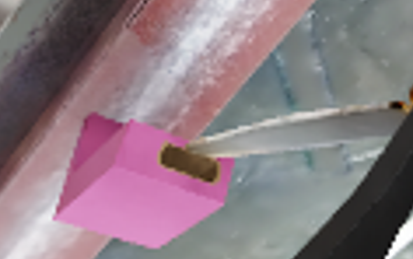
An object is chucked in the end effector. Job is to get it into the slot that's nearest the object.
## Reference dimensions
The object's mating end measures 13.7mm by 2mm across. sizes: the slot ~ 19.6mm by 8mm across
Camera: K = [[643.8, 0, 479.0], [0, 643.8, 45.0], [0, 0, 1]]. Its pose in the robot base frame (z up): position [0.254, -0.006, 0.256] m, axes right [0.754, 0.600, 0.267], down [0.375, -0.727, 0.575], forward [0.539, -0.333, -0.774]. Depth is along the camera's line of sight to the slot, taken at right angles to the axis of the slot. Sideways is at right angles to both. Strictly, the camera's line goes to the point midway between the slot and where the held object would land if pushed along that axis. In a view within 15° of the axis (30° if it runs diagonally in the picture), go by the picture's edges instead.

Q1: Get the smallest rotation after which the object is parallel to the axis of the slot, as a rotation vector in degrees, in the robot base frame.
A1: [-16, -1, 6]
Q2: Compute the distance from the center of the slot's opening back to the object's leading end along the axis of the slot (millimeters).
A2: 2.6 mm
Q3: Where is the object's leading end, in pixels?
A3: x=191, y=150
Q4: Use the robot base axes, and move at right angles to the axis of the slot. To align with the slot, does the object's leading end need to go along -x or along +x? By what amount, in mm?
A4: +x, 1.6 mm
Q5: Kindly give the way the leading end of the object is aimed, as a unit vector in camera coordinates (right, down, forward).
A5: [-0.77, 0.18, 0.61]
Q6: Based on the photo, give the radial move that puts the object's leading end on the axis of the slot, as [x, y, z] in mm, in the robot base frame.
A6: [1.6, -1.2, 3.0]
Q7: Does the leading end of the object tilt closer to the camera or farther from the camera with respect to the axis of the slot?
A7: farther
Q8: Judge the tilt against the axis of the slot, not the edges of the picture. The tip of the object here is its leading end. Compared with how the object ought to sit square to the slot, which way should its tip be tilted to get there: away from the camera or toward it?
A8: Toward it
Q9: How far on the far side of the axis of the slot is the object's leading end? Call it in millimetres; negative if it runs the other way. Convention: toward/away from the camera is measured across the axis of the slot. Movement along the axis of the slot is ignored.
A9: 1.8
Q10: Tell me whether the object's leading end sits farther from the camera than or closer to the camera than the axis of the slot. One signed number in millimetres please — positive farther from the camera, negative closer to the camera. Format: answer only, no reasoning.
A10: 1.8
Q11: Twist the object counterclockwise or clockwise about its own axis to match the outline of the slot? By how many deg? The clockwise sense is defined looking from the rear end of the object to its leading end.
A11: counterclockwise, 1°
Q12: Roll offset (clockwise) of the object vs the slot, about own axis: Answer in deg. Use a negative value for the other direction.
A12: 1
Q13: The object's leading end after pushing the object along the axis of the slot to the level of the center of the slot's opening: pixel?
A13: x=187, y=153
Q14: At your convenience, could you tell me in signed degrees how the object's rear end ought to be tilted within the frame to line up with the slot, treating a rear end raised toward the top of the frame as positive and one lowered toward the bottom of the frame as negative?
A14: +14°
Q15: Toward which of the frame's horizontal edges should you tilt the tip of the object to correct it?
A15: Toward the bottom edge
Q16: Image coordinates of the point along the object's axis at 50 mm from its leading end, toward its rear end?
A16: x=279, y=136
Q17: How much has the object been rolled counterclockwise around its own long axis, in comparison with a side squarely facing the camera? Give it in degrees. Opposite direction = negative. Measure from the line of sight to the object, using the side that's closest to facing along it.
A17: -33
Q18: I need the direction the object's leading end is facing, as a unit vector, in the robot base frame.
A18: [-0.19, -0.80, -0.57]
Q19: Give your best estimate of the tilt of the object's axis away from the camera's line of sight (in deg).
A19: 27°
